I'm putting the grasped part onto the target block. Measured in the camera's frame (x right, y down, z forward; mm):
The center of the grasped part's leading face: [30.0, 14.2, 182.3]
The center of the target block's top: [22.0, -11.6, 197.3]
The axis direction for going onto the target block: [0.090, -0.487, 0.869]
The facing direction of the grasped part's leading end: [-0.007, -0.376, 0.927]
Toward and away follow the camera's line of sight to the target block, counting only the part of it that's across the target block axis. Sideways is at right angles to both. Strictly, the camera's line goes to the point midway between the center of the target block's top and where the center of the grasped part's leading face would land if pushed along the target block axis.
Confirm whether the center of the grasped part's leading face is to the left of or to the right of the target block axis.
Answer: Right
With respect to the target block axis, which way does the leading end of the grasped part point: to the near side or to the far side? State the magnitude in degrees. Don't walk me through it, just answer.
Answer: 7° to the far side
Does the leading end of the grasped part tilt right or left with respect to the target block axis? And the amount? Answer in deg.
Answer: 6° left
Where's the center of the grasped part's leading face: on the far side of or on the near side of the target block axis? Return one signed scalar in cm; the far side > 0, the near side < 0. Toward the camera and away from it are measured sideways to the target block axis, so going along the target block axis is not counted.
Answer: 1.63
